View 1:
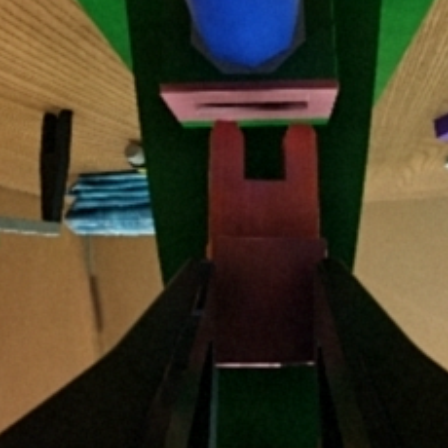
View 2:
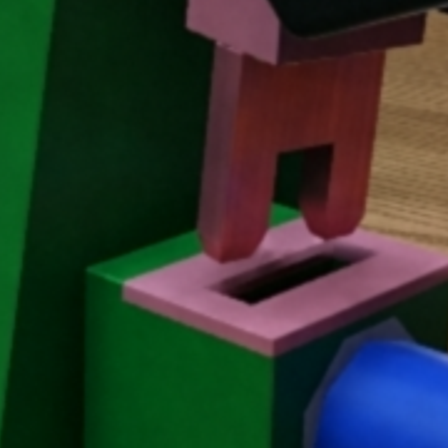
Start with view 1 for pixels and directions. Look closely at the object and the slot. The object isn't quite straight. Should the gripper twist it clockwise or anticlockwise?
anticlockwise
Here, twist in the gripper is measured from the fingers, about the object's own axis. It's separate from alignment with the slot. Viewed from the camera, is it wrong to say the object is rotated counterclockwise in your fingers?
Yes
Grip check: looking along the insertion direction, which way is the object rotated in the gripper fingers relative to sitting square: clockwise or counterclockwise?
Clockwise
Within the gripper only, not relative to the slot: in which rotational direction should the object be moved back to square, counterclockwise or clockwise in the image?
Counterclockwise
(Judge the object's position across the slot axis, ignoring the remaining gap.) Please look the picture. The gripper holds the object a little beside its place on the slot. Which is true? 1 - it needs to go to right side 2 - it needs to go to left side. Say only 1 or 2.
2
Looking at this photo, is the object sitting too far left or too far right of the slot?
It's sitting too far right.
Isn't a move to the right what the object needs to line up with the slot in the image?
No
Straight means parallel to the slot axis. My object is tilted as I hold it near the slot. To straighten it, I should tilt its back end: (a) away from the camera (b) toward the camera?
a
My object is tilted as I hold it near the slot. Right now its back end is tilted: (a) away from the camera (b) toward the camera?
b
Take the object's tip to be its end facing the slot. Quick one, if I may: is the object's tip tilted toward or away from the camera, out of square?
Away
